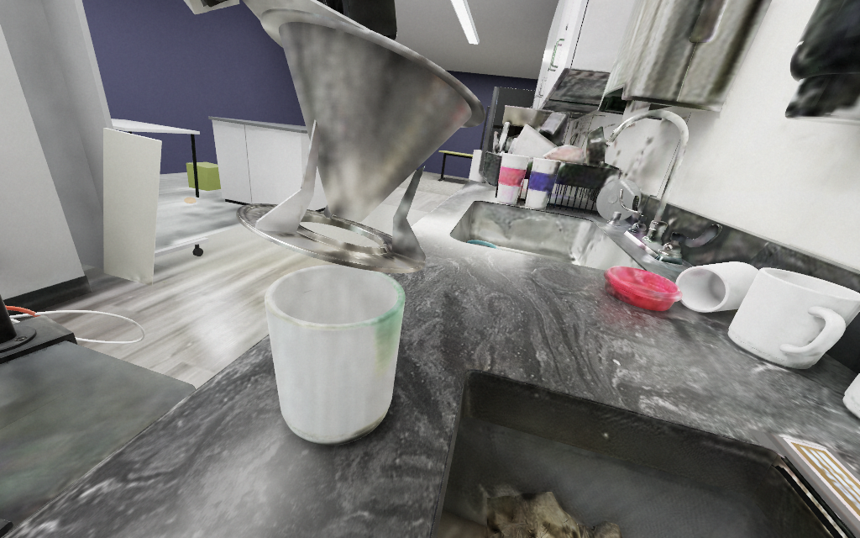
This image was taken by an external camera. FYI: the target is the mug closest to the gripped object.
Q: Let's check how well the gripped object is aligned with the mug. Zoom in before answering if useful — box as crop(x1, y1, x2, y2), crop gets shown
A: crop(140, 0, 530, 390)
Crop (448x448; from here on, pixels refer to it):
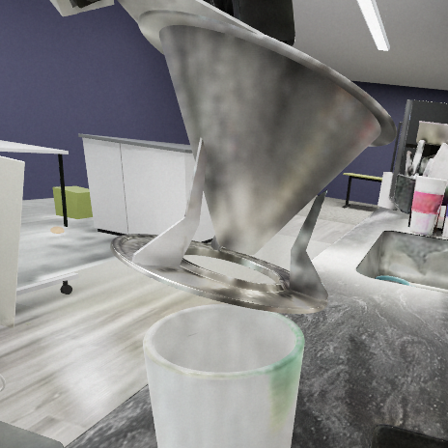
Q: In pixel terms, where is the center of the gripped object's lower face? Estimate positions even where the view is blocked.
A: (230, 271)
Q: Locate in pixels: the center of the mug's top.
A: (228, 332)
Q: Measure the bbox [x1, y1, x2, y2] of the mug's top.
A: [144, 302, 304, 376]
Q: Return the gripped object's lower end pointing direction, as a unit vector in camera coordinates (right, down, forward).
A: [-0.33, 0.92, 0.24]
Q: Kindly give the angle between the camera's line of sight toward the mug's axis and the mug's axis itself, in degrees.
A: 62
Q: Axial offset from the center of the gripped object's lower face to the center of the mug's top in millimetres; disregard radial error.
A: 34.3 mm
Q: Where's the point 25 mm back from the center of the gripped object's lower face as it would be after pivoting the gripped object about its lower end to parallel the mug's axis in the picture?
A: (230, 220)
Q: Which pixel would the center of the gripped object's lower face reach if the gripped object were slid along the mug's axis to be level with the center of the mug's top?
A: (229, 334)
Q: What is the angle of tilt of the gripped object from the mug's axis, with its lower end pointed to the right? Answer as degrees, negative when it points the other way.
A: -14
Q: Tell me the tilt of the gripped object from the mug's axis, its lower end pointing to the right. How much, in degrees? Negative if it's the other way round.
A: -14
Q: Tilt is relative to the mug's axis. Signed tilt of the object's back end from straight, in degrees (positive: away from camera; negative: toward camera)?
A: +5°
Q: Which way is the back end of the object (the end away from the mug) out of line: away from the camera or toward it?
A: Away from the camera
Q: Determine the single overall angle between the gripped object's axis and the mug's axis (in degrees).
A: 14
